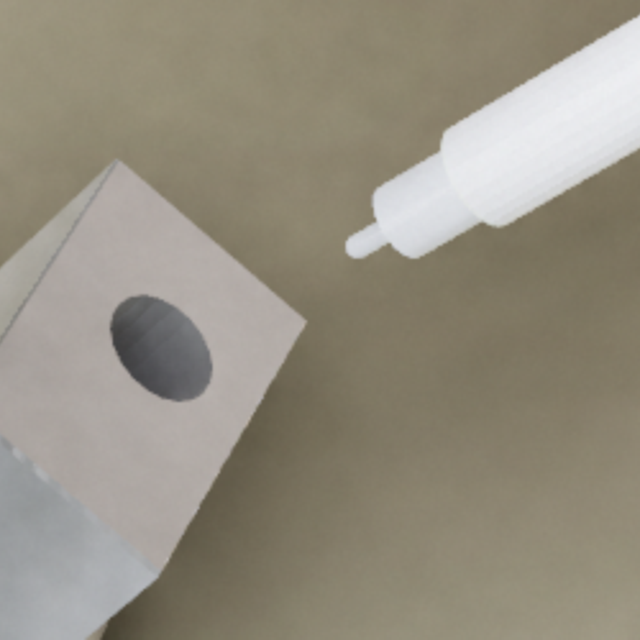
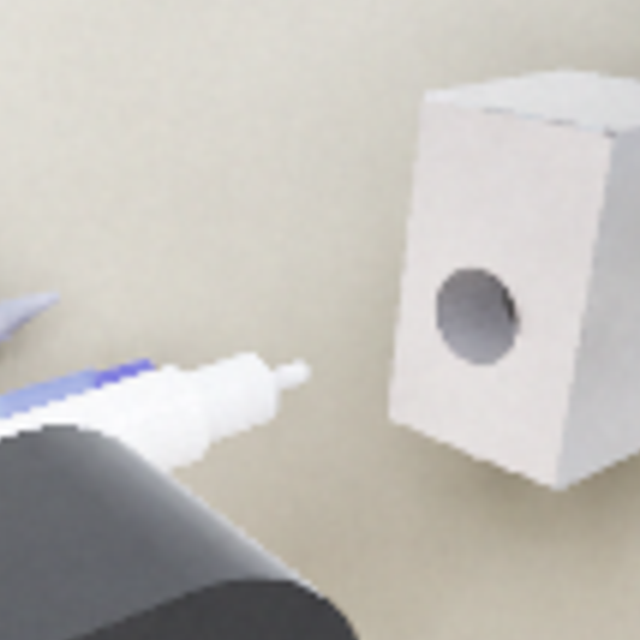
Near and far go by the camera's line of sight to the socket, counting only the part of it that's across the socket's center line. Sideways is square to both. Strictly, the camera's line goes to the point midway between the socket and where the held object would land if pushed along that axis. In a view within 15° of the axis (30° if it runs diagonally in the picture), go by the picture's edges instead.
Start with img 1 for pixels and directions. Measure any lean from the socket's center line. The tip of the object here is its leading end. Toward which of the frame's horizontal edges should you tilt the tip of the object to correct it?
Toward the bottom edge
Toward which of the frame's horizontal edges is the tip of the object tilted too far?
Toward the top edge
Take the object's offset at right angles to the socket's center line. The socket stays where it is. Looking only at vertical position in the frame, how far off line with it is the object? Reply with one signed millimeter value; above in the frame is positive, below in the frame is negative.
-5.6 mm
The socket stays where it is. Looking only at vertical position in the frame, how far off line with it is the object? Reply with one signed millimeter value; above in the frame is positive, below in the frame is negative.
-5.6 mm
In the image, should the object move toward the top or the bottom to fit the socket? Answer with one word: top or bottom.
top
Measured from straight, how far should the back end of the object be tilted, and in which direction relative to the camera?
10°, toward the camera
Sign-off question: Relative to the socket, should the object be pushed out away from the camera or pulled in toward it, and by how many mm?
In toward the camera, 4.9 mm
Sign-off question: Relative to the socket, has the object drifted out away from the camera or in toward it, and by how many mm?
Out away from the camera, 4.9 mm
